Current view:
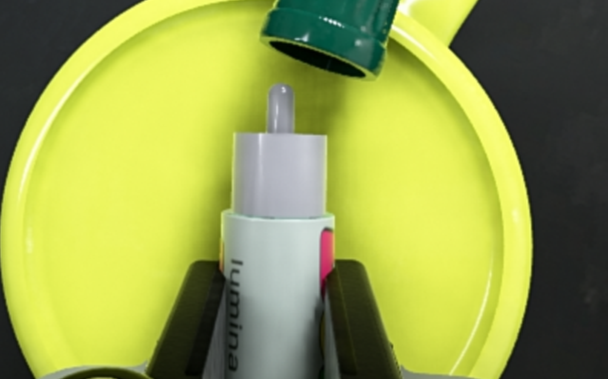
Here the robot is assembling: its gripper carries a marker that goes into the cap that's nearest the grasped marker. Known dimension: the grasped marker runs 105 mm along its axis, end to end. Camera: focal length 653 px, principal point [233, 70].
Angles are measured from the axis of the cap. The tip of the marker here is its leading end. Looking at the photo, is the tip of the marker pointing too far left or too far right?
It's pointing too far left.
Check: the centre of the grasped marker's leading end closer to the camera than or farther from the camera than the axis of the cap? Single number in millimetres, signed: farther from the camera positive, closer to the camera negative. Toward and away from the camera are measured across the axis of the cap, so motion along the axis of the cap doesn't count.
1
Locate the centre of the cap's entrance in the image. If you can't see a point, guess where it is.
[316, 59]
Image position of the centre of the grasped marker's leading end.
[281, 82]
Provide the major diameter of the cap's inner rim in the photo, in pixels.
103
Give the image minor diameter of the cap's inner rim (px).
16
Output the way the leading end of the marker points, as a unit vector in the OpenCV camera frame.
[0.02, -0.99, 0.11]
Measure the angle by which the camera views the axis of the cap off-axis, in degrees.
81.1
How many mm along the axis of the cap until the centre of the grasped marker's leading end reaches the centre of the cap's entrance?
5 mm
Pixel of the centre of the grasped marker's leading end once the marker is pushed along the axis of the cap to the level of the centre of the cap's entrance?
[292, 51]
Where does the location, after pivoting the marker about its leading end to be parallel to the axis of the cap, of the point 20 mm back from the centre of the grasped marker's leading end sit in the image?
[234, 212]
